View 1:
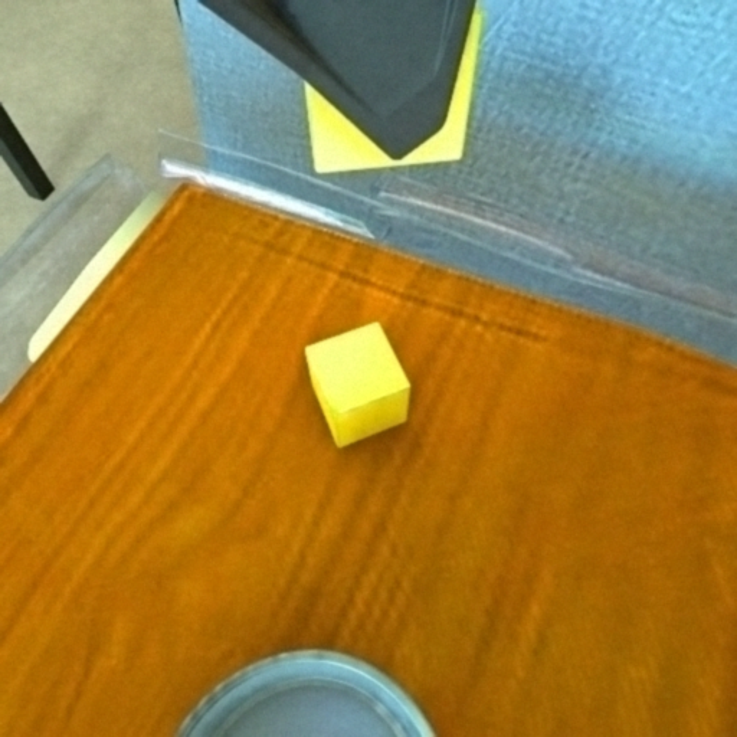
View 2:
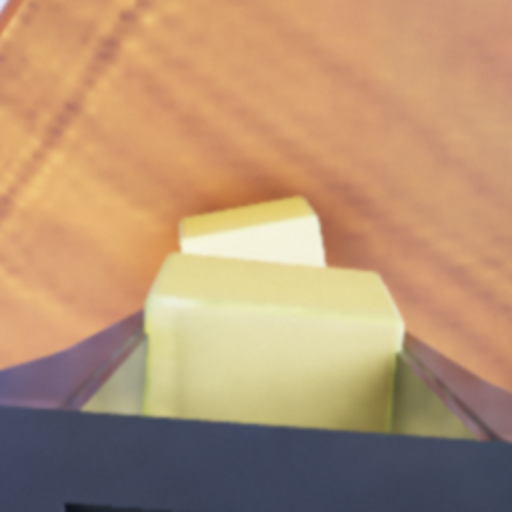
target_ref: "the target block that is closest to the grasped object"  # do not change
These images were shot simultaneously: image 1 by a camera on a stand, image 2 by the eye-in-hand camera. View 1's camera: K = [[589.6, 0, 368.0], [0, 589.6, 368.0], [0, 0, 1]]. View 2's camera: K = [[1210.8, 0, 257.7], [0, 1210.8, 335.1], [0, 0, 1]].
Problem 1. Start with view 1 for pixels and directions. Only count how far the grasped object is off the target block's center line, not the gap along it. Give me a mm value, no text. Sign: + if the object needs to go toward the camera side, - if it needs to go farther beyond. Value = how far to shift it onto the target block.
8
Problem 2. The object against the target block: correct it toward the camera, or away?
toward the camera
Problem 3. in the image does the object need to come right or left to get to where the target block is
left
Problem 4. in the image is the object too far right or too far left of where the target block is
too far right
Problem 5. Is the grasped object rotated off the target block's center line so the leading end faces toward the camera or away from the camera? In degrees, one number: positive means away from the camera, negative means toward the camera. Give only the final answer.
-4.3
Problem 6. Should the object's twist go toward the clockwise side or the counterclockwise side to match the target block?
counterclockwise
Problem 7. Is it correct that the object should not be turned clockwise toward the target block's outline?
Yes
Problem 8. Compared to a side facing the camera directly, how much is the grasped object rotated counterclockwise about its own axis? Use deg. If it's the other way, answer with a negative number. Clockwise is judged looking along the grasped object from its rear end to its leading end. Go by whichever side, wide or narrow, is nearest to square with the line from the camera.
8.6
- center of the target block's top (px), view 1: (356, 366)
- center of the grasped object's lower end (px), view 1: (380, 126)
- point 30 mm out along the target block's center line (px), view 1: (353, 317)
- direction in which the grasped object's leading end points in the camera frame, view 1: [0.01, 0.55, 0.83]
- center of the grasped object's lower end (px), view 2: (264, 371)
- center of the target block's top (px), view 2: (260, 292)
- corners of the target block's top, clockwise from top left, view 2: (178, 239), (317, 212), (339, 344), (204, 370)
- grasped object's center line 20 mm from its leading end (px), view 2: (265, 414)
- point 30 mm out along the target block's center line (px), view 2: (271, 326)
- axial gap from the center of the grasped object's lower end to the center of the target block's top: 93 mm
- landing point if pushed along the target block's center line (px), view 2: (231, 248)
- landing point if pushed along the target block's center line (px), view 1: (379, 346)
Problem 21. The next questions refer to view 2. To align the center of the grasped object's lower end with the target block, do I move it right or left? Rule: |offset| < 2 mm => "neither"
right
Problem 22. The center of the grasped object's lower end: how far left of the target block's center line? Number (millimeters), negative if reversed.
6
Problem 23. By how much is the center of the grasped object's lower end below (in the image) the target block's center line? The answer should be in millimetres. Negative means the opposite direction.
-10
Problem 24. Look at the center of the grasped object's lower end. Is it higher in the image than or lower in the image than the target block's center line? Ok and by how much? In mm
higher, 10 mm
